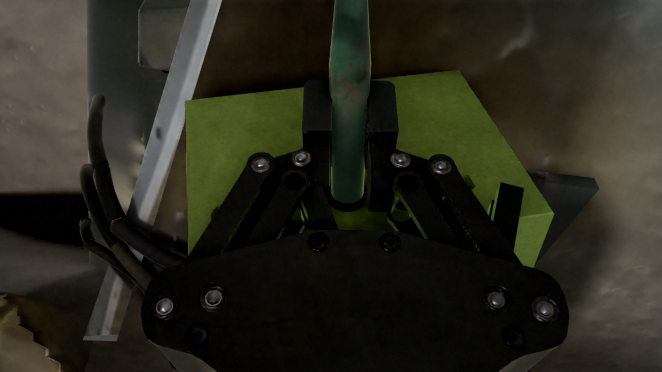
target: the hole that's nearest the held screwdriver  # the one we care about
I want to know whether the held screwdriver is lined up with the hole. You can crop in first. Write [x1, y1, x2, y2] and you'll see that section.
[270, 90, 430, 250]
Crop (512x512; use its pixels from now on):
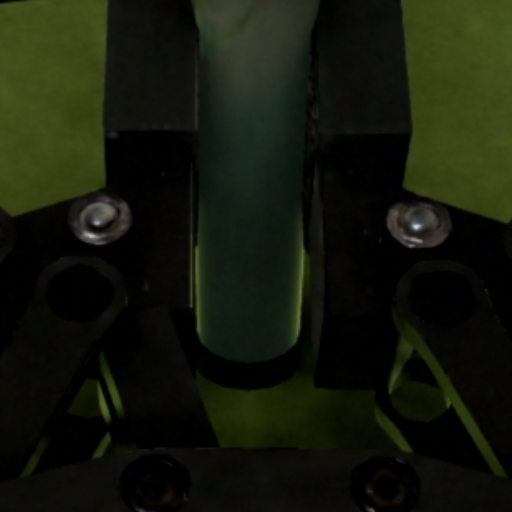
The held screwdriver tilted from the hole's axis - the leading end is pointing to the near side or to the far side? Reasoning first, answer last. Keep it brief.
Leading end at [248, 337]
30 mm back along its center line: [253, 76]
If it were straight, that would be at [254, 93]
The difference has a component of 18.4 px to the far side
At about 6.84 px/mm, that's 18.4 / 6.84 = 2.7 mm
Its tail end leans asin(2.7 / 30) = 5° that way, so its leading end points to the near side
Answer: near side
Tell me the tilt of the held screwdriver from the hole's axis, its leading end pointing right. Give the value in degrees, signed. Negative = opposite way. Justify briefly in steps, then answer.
Leading end at [248, 337]
30 mm back along its center line: [253, 76]
If it were straight, that would be at [254, 93]
The difference has a component of 1.0 px left
At about 11.42 px/mm, that's 1.0 / 11.42 = 0.1 mm
Its tail end leans asin(0.1 / 30) = 0° that way
Answer: 0
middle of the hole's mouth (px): [246, 347]
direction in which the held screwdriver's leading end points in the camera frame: [0.00, 0.78, 0.62]
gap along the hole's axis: 0.7 mm
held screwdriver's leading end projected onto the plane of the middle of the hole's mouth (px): [247, 343]
